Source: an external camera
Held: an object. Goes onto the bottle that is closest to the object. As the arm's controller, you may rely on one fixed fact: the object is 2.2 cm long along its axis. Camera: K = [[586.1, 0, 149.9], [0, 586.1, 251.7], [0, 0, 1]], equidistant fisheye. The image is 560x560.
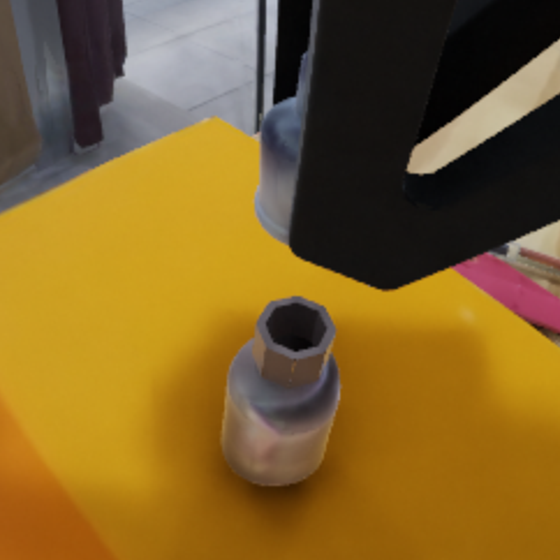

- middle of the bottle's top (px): (296, 326)
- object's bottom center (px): (319, 208)
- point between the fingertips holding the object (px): (327, 210)
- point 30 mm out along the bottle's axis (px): (323, 171)
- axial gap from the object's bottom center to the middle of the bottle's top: 24 mm
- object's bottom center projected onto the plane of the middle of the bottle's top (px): (298, 324)
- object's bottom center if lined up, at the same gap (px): (317, 210)
